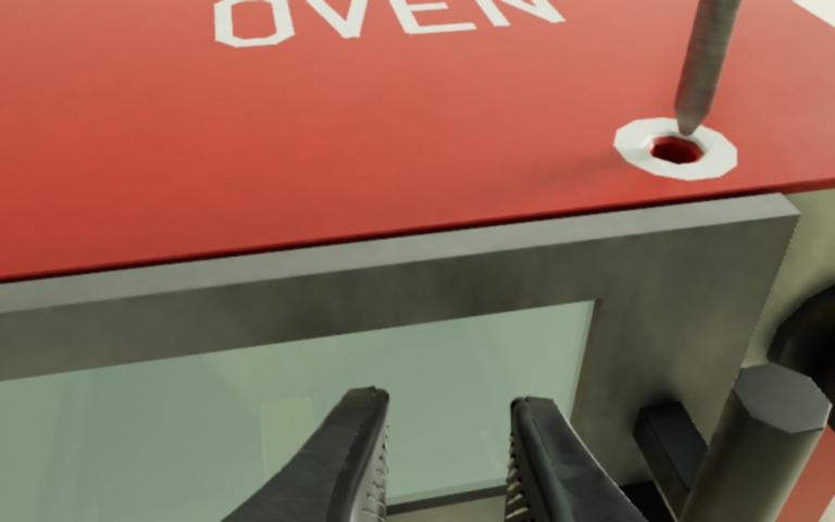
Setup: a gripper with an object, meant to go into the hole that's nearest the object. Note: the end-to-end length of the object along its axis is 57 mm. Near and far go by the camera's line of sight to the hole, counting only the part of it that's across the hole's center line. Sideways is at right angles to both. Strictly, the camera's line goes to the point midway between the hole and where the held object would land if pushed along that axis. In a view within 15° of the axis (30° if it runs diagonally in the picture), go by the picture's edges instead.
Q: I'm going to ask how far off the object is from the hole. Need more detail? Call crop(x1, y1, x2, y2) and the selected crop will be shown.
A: crop(560, 0, 810, 250)
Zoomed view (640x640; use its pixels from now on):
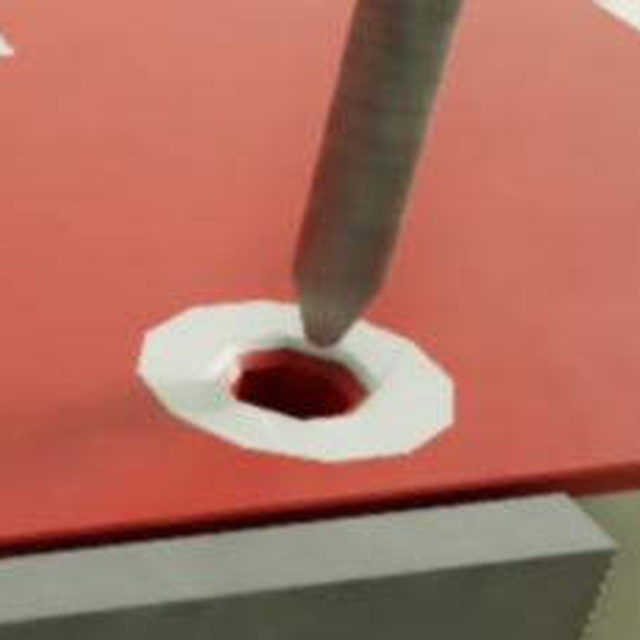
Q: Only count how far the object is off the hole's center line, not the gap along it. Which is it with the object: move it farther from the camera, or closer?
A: Move it closer to the camera, 1 mm.
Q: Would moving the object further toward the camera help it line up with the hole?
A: Yes
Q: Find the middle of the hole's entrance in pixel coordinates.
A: [294, 376]
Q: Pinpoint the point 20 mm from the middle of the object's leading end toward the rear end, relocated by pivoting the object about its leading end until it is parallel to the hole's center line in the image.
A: [398, 45]
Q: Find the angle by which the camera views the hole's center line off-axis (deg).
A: 61°
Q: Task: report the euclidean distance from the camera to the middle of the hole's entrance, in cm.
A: 13.8 cm
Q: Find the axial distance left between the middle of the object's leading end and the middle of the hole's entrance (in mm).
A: 2 mm
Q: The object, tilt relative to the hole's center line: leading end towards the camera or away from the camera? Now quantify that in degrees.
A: Towards, 2°
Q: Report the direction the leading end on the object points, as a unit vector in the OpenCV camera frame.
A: [-0.02, 0.79, 0.61]
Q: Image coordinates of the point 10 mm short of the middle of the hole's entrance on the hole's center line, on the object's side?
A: [330, 237]
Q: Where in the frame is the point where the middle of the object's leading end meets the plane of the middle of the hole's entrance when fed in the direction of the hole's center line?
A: [313, 370]
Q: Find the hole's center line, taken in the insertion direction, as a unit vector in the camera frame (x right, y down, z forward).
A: [-0.01, 0.78, 0.63]
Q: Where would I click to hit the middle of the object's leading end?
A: [320, 343]
